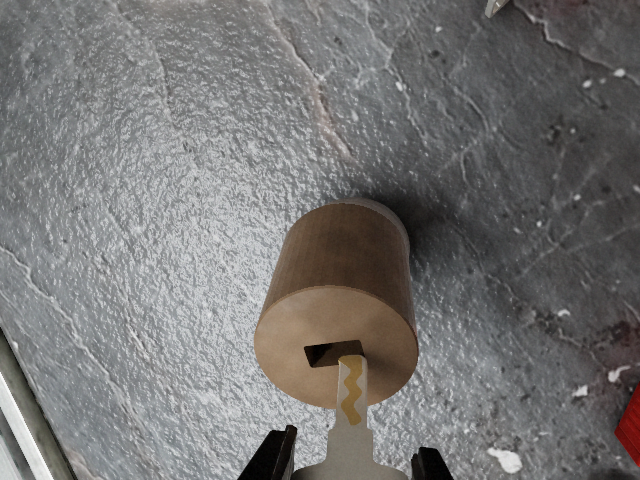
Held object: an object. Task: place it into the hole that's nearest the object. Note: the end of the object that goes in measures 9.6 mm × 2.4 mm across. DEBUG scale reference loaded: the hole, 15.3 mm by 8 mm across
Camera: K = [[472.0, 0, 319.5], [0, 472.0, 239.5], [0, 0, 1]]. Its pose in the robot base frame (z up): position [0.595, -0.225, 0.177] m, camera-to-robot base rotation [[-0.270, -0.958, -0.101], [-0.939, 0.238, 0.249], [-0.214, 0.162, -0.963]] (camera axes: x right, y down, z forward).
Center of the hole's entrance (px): (334, 354)
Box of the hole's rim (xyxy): [302, 339, 366, 368]
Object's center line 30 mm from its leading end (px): (348, 462)
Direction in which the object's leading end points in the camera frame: [0.09, -0.50, 0.86]
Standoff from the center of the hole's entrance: 0.0009 m
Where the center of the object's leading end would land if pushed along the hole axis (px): (353, 354)
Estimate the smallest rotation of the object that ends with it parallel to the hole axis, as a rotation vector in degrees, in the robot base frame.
[0, 0, 0]
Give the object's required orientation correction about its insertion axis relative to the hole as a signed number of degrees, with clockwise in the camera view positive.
-8°
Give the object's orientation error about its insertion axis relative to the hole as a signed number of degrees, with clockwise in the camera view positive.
8°
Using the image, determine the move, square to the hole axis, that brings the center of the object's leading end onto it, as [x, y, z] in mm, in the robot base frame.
[1.3, 4.6, 0.5]
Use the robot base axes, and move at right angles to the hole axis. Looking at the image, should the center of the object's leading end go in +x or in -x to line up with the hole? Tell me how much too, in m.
+x, 0.0013 m
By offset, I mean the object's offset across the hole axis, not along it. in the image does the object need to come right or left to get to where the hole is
left
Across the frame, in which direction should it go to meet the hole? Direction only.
left
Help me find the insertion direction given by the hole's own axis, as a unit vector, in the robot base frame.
[0.37, 0.00, -0.93]
